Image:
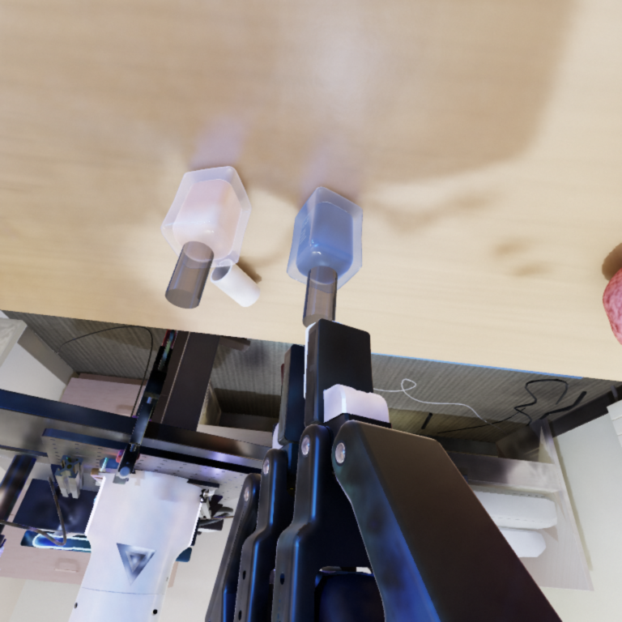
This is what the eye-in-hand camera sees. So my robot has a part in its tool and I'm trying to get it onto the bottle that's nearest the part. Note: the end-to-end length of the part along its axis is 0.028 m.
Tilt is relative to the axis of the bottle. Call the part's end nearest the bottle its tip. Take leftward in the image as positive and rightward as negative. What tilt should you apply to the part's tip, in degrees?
-3°

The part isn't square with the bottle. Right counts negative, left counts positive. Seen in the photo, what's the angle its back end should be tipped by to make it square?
3°

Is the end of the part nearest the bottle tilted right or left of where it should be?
left

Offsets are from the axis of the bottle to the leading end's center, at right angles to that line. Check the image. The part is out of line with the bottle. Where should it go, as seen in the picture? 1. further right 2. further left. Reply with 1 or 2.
2
